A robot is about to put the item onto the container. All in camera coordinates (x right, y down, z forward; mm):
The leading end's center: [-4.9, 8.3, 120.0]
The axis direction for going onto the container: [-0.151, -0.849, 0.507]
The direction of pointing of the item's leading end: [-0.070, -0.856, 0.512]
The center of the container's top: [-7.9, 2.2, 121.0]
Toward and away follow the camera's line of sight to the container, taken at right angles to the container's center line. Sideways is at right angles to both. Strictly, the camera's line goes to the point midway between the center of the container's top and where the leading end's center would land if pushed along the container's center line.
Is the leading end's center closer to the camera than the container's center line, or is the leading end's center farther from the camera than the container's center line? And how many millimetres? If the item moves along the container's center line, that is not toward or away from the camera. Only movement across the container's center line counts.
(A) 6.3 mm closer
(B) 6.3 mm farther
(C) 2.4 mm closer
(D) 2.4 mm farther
D

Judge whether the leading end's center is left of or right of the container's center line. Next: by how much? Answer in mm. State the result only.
2.1 mm right

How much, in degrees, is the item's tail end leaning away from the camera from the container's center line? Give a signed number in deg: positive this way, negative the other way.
0
